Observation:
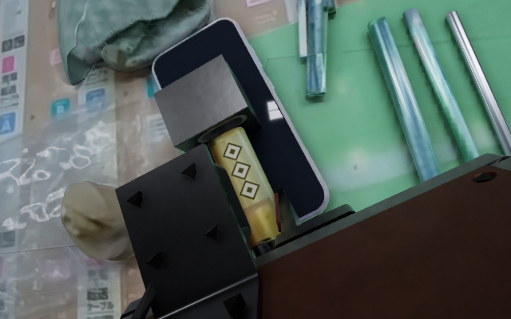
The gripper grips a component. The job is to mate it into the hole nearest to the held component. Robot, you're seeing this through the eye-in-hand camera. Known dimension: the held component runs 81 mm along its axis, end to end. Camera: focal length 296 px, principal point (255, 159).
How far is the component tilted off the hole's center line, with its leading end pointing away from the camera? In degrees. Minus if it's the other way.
-2

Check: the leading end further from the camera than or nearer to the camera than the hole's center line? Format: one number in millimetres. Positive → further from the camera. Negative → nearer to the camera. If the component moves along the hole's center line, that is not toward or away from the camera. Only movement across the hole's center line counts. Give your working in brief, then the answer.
Leading end at (225, 135), hole at (222, 129)
Gap along the axis ≈ 1.7 mm
Pushed straight in, it lands at (223, 132)
Its miss has a component of 3.8 px further from the camera
Scale that way ≈ 0.67 px/mm
Offset = 3.8 / 0.67 = 5.7 mm
Final answer: +5.7

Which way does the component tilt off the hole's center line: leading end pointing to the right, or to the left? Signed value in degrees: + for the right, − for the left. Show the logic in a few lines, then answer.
Leading end at (225, 135)
50 mm back along its center line: (258, 210)
If it were straight, that would be at (259, 209)
The difference has a component of 0.9 px to the left
At about 1.76 px/mm, that's 0.9 / 1.76 = 0.5 mm
Its back end leans asin(0.5 / 50) = 1° that way, so its leading end points to the right
Final answer: +1

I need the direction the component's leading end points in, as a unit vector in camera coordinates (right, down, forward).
[-0.41, -0.88, 0.24]
